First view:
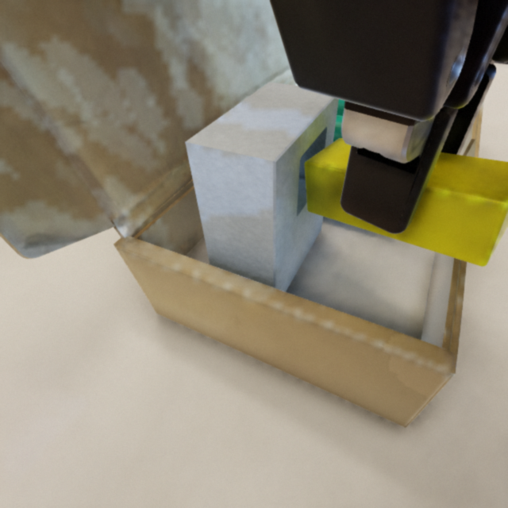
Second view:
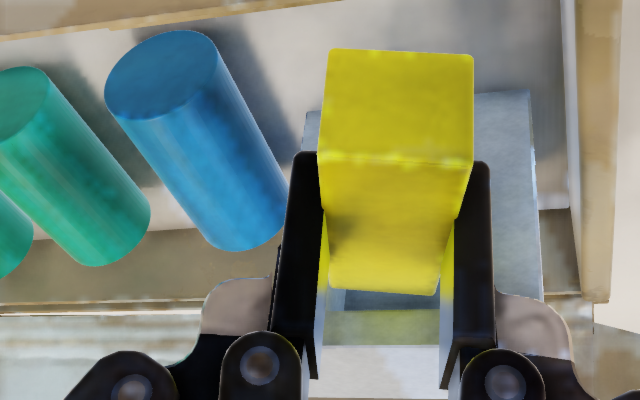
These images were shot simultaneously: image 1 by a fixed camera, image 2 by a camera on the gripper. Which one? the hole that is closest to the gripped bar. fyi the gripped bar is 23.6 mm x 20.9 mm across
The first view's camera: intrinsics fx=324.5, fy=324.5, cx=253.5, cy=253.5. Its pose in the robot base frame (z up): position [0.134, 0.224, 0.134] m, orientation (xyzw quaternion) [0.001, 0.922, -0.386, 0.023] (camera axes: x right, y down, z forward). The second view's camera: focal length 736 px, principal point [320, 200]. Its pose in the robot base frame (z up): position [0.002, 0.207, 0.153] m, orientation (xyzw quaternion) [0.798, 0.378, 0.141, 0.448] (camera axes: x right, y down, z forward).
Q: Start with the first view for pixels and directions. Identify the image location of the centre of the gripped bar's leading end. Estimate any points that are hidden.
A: [322, 174]
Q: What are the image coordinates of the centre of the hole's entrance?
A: [311, 171]
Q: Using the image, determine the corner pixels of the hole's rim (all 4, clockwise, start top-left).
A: [327, 125], [320, 182], [296, 217], [300, 158]
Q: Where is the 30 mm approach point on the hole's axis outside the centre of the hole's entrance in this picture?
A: [391, 189]
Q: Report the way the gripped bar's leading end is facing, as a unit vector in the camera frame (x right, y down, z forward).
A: [-0.73, -0.34, 0.60]
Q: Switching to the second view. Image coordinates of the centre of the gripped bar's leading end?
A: [384, 250]
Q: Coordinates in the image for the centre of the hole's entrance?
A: [387, 260]
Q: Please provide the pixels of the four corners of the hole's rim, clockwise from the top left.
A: [335, 218], [449, 211], [448, 308], [323, 311]
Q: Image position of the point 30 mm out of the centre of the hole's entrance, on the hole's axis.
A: [357, 185]
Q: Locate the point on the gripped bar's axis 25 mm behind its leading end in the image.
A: [388, 202]
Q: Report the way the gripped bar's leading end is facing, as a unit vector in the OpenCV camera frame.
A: [0.04, 0.44, 0.90]
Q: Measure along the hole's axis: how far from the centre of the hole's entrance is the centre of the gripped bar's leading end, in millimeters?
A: 4.4 mm
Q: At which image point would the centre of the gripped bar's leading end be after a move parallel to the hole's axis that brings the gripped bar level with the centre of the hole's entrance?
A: [388, 259]
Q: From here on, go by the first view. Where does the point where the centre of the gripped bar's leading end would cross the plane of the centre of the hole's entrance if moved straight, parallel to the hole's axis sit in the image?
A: [311, 172]
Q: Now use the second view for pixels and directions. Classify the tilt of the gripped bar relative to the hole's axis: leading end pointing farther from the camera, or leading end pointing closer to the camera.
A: Farther
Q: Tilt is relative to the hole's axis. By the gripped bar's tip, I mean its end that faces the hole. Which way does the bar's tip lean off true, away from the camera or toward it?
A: Away
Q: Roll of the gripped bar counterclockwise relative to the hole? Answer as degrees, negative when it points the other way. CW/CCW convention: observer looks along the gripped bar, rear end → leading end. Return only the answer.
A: 0
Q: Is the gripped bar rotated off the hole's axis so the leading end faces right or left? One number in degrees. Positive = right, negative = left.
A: -10
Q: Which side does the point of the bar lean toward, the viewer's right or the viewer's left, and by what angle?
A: The viewer's left, 10°
